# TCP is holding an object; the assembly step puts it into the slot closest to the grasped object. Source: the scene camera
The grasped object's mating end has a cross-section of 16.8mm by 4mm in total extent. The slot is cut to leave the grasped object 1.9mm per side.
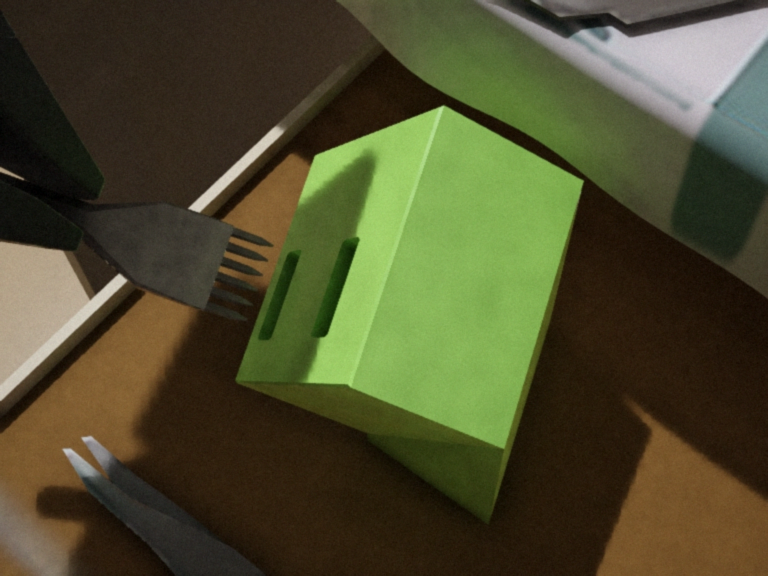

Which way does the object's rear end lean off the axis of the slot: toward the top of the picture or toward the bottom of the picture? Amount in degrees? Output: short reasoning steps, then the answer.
Leading end at [260, 282]
30 mm back along its center line: [103, 228]
If it were straight, that would be at [109, 218]
The difference has a component of 12.4 px toward the bottom of the picture
At about 5.64 px/mm, that's 12.4 / 5.64 = 2.2 mm
Its rear end leans asin(2.2 / 30) = 4° that way, so its leading end points toward the top of the picture
Final answer: Down, 4°
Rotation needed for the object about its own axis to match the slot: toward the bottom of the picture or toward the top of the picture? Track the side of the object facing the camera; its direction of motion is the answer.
Up
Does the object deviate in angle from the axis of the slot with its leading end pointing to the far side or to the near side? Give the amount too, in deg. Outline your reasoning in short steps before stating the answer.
If it were straight, the object would be seen about 71° from end-on
It's seen about 89° from end-on
Its rear end leans 89 - 71 = 18° to the far side, so its leading end points to the near side
Final answer: Near side, 18°
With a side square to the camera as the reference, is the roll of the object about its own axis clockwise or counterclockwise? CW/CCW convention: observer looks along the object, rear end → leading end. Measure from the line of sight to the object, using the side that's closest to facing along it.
Counterclockwise
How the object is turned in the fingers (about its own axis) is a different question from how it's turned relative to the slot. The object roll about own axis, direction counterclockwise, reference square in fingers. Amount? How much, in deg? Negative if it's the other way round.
-5
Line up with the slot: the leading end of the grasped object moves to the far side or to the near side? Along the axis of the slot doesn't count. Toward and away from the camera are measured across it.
Far side
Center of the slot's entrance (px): [335, 287]
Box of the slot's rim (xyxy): [309, 236, 360, 338]
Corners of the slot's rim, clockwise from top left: [343, 240], [360, 236], [326, 337], [309, 338]
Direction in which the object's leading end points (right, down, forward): [0.94, 0.33, 0.12]
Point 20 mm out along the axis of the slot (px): [242, 246]
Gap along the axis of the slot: 14.6 mm
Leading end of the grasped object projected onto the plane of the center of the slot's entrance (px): [328, 311]
